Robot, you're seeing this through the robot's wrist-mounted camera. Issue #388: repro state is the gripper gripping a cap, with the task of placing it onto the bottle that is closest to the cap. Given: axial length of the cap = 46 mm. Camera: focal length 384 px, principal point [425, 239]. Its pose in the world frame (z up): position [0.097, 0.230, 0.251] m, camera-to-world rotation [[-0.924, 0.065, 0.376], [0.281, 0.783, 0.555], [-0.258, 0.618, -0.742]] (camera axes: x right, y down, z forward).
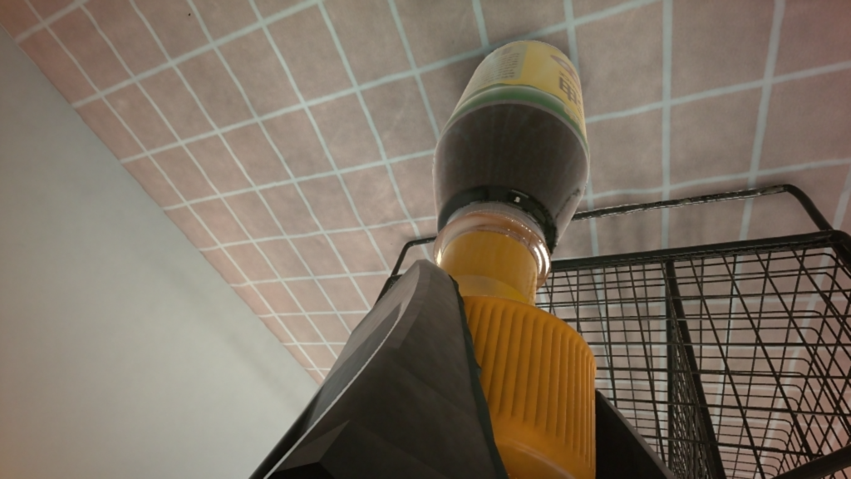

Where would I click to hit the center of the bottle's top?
[478, 314]
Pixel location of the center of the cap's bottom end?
[495, 356]
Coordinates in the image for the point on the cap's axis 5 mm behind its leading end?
[491, 382]
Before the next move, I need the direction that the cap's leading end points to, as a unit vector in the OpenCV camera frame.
[0.27, -0.64, 0.72]
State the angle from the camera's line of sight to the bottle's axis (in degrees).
50°
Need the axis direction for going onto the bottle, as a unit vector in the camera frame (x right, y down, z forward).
[0.26, -0.62, 0.74]
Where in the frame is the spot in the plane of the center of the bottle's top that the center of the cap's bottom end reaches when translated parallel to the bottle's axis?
[507, 278]
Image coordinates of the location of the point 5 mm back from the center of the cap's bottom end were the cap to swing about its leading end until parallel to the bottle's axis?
[492, 382]
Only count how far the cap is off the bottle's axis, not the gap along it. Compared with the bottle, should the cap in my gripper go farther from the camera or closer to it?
It should go farther from the camera.
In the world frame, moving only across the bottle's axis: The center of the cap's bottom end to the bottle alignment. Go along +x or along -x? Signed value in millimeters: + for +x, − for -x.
8.5
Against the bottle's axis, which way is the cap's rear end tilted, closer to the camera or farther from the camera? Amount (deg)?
farther, 1°
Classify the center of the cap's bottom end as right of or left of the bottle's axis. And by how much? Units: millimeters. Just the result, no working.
right, 4.7 mm
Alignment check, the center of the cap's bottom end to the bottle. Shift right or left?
left
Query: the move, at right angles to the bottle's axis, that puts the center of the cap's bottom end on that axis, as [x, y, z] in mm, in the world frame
[8.5, 11.2, 0.0]
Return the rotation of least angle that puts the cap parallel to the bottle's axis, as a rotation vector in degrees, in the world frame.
[1, -1, 0]
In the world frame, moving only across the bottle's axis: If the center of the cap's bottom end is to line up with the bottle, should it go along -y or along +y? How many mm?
+y, 11.2 mm
